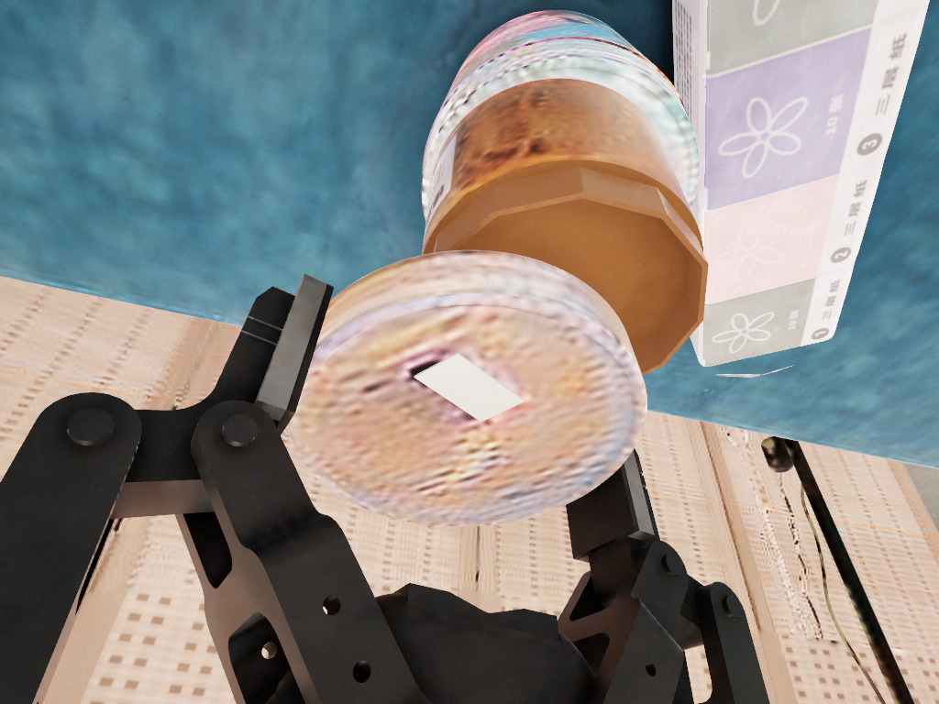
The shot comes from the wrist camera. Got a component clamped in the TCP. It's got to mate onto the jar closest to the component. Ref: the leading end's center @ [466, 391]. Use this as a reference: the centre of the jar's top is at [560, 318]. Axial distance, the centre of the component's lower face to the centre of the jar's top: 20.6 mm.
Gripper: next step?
Tilt the component's back end 4.3° to the left and 6.4° away from the viewer, pivoting on its leading end. Move the component 0.0254 m to the right and 0.0043 m toward the viewer. Then push it straight on.
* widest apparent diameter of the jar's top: 289 px
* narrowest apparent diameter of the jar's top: 200 px
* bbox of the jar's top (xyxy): [422, 194, 706, 400]
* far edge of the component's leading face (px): [480, 483]
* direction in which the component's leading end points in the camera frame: [-0.04, -0.67, 0.74]
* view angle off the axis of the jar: 45.5°
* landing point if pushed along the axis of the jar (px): [469, 332]
